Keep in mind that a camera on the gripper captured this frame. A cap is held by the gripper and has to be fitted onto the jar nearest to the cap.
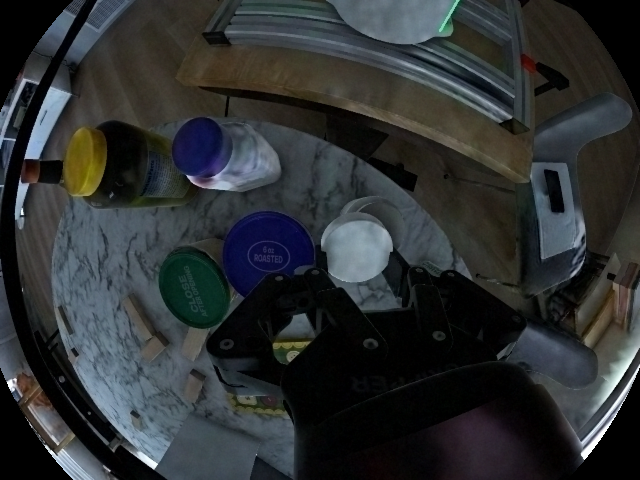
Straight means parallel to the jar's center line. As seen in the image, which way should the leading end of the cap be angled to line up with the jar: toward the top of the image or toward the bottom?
bottom
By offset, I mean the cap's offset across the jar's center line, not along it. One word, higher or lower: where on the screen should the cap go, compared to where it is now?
higher
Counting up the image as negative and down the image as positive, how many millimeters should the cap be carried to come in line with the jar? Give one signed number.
-9 mm
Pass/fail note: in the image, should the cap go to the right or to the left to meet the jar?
To the right
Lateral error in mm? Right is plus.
-19 mm
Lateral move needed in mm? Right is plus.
19 mm
